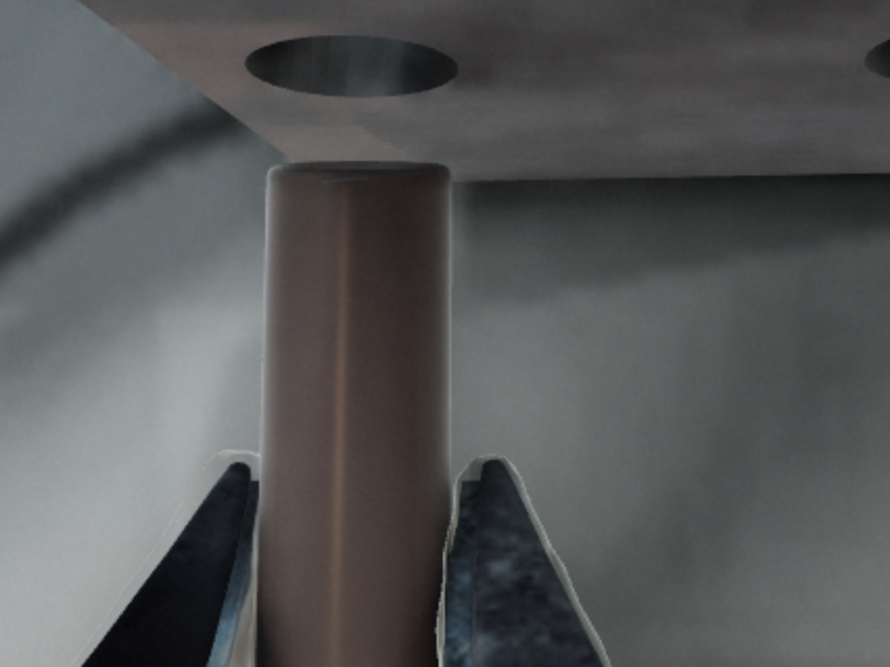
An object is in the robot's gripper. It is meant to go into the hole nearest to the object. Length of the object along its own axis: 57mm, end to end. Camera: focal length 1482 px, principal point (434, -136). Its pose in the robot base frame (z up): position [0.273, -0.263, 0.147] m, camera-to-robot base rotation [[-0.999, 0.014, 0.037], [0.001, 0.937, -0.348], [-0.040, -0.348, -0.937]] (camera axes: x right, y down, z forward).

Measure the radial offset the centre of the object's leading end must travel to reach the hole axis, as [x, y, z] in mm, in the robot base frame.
[0.4, 0.0, 2.2]
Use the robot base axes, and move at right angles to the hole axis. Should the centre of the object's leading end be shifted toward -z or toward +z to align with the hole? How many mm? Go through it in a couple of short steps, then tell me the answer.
Move to the right ≈ -0.6 mm, along [-1.00, 0.00, -0.09]
Move further from the camera ≈ -2.1 mm, along [0.09, 0.00, -1.00]
z: -0.6 × -0.09 + -2.1 × -1.0 = 2.2 mm
=> +z, 2.2 mm
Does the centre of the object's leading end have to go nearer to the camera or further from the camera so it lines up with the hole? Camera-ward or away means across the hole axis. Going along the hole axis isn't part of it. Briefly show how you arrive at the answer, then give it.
Leading end at (360, 164), hole at (352, 69)
Gap along the axis ≈ 5.9 mm
Pushed straight in, it lands at (361, 76)
Its miss has a component of 7.0 px further from the camera
Scale that way ≈ 3.27 px/mm
Offset = 7.0 / 3.27 = 2.1 mm
=> nearer
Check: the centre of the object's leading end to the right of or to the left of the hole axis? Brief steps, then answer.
Leading end at (360, 164), hole at (352, 69)
Gap along the axis ≈ 5.9 mm
Pushed straight in, it lands at (361, 76)
Its miss has a component of 9.2 px to the right
Scale that way ≈ 15.12 px/mm
Offset = 9.2 / 15.12 = 0.6 mm
=> right
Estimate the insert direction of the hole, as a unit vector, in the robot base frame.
[0.00, -1.00, 0.00]
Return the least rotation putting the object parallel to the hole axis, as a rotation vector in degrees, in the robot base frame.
[11, 0, 1]
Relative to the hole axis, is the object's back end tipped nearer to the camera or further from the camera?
further
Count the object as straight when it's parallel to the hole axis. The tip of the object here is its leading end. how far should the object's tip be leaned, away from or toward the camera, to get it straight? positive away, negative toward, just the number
+11°
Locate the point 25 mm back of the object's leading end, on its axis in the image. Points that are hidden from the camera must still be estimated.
(355, 571)
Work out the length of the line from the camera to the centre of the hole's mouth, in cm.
9.8 cm
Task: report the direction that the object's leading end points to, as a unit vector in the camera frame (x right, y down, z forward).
[0.00, -0.99, 0.16]
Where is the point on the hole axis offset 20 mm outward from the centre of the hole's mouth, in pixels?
(346, 393)
